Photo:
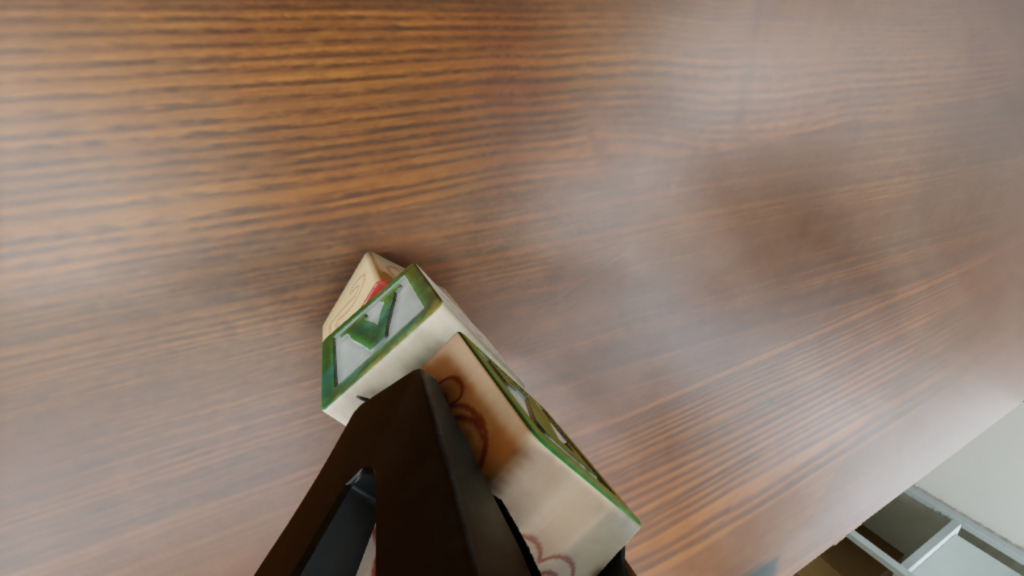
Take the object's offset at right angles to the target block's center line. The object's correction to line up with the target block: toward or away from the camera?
Toward
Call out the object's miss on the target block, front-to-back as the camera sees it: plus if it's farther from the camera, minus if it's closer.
+2 mm
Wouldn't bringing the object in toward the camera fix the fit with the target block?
Yes
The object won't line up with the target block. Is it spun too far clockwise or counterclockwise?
It's spun 2.2° too far counterclockwise.
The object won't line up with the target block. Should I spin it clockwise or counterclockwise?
Spin it 2.2° clockwise.
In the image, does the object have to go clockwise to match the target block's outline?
Yes.
